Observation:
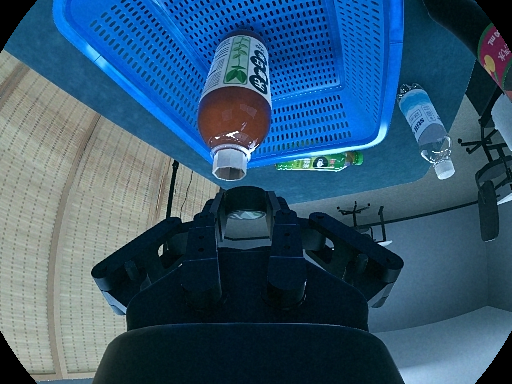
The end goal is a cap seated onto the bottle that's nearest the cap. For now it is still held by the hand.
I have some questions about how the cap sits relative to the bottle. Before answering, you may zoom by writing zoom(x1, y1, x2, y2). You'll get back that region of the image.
zoom(170, 100, 300, 230)
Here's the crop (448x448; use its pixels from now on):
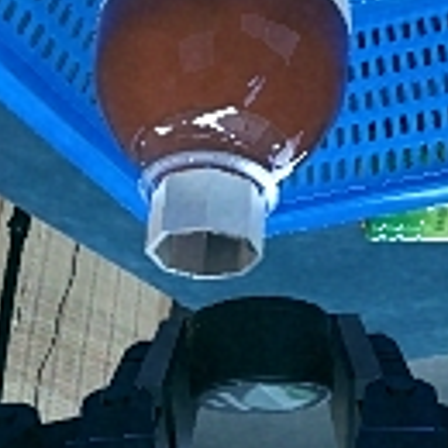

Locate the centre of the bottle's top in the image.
(204, 255)

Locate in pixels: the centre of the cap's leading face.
(258, 322)

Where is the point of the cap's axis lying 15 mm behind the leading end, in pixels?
(261, 390)

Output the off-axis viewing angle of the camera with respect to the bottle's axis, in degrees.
63.3 degrees

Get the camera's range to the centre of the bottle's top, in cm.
14.9 cm

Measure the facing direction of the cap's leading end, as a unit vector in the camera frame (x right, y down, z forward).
[-0.05, -0.93, 0.36]

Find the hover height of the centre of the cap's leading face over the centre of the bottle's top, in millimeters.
13 mm

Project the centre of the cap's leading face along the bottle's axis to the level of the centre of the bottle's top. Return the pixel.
(260, 268)

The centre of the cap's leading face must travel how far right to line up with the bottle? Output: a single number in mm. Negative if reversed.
-13

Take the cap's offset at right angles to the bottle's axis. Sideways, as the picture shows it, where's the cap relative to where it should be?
Too far right

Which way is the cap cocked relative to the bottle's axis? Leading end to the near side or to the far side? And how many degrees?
near side, 0.3 degrees

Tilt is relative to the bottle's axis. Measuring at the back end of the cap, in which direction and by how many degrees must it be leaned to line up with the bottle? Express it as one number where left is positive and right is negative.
+3.8°

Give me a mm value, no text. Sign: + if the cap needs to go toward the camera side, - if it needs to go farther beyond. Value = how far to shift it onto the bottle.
5

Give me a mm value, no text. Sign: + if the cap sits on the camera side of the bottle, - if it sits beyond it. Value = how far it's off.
-5
